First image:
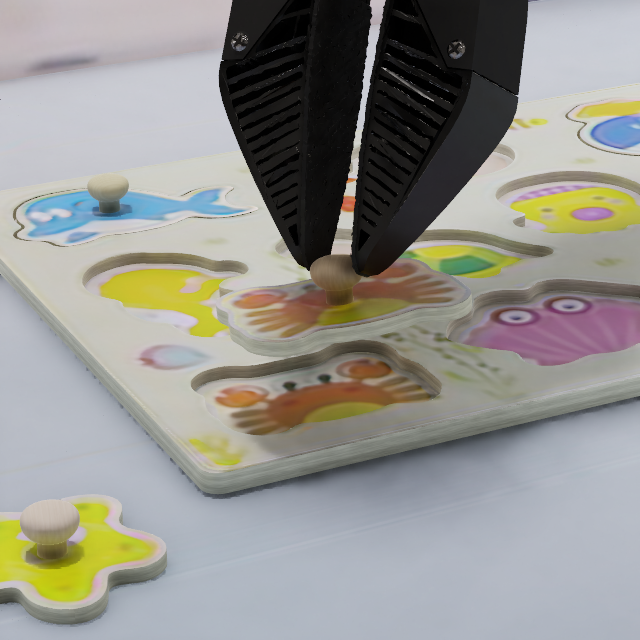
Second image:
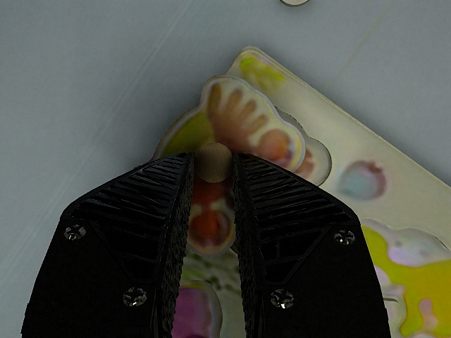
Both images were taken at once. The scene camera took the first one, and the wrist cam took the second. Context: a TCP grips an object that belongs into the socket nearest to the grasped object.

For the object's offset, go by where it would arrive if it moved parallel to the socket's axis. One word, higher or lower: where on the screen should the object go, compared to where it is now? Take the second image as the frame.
lower
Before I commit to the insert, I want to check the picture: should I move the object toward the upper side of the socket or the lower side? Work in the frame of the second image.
Move it toward the lower side in the picture.
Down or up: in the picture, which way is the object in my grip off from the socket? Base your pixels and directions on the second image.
up
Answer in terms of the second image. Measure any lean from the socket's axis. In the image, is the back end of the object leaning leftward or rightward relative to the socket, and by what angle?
Rightward, 5°
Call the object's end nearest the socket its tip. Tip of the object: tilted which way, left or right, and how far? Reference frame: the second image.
5° to the left
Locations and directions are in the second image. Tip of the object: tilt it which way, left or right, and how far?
5° to the right
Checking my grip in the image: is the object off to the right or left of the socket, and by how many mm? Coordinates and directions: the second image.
Left, 13.2 mm
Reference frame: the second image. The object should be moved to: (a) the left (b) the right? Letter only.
b
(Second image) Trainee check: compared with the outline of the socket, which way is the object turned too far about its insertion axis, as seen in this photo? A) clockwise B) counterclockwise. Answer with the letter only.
A
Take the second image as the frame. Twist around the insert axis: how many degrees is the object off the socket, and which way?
3°, clockwise
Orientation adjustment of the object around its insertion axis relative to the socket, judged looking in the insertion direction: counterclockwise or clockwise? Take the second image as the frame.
counterclockwise
